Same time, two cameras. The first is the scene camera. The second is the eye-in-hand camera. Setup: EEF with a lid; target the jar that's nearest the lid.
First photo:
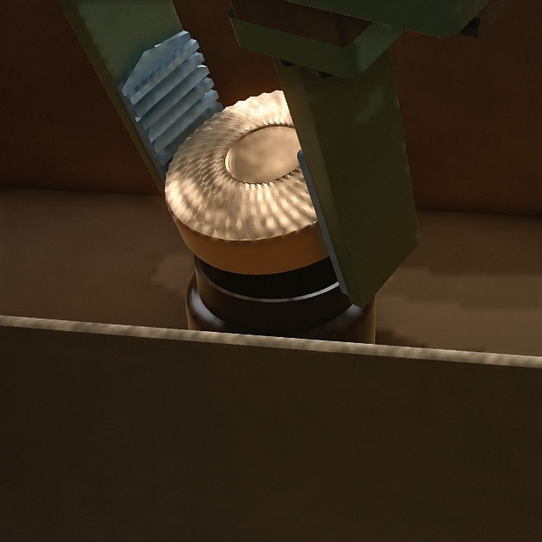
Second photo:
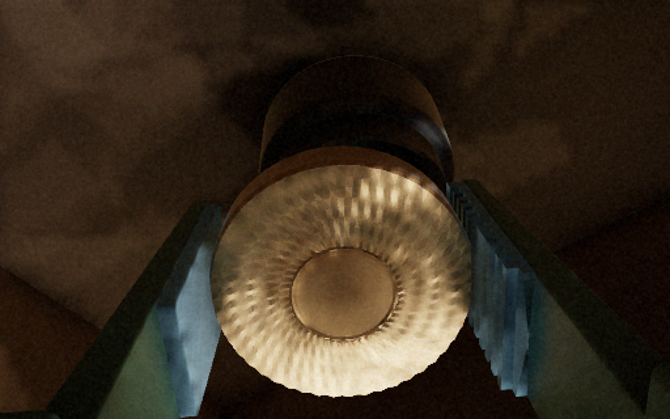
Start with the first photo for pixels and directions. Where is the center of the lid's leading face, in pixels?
x=281, y=193
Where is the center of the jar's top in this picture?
x=278, y=250
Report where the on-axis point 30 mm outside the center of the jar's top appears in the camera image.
x=272, y=153
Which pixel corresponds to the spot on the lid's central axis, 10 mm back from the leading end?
x=270, y=164
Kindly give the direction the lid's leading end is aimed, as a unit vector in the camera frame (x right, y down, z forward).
[0.26, 0.65, 0.72]
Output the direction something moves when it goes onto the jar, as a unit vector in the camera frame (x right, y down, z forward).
[0.05, 0.81, 0.58]
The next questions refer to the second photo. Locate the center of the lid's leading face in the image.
x=340, y=264
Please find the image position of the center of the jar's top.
x=360, y=212
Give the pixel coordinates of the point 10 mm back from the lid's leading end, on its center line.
x=342, y=286
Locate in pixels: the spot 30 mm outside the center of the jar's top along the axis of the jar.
x=371, y=299
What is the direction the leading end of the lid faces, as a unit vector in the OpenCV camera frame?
[-0.03, -0.37, 0.93]
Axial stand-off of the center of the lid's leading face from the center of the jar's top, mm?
22.4 mm
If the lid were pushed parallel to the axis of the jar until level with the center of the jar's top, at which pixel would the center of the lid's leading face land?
x=336, y=202
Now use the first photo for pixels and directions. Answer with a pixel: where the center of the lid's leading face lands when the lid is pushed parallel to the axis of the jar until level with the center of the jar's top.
x=284, y=264
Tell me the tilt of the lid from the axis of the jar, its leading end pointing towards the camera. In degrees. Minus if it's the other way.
-11.9
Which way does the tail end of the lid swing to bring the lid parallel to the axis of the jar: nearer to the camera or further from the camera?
further
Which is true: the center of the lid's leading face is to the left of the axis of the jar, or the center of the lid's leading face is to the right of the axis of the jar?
right
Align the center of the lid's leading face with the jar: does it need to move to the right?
no
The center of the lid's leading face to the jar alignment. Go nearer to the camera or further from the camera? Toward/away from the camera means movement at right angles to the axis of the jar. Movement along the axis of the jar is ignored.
further
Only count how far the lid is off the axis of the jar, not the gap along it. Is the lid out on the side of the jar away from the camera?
No
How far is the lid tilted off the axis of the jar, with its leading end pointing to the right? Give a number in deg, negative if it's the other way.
12.3
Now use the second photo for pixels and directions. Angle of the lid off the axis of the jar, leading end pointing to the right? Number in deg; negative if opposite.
-1.2
